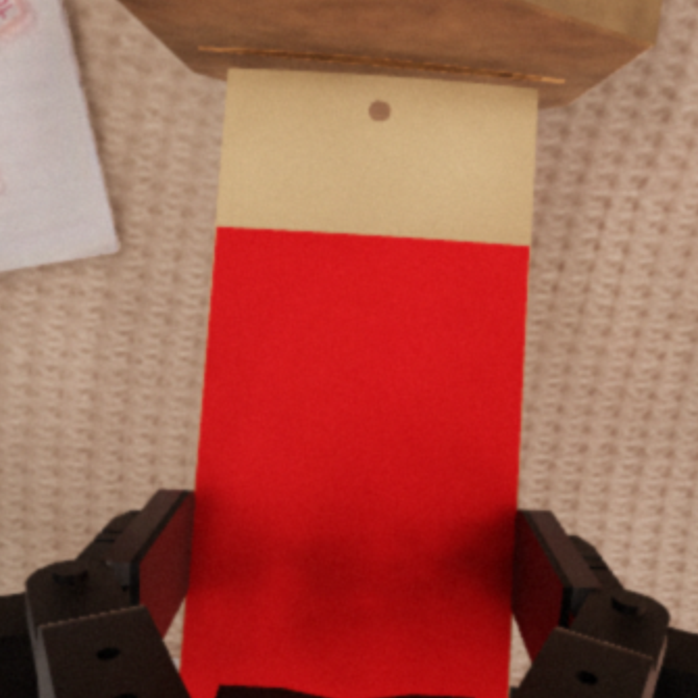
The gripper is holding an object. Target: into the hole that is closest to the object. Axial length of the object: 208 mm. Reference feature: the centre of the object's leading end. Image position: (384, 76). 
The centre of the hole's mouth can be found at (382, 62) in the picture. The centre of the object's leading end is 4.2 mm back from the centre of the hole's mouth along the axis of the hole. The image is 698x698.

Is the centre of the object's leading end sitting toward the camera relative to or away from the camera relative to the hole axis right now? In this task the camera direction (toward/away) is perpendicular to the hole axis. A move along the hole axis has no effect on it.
toward
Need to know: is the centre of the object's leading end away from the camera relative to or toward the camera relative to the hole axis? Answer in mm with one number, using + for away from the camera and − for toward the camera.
-5
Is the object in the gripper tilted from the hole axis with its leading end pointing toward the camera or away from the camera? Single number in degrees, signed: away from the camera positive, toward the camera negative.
14
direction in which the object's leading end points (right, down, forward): [0.06, -1.00, 0.07]
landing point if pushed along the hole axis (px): (385, 56)
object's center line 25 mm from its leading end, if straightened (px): (375, 191)
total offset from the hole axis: 5 mm
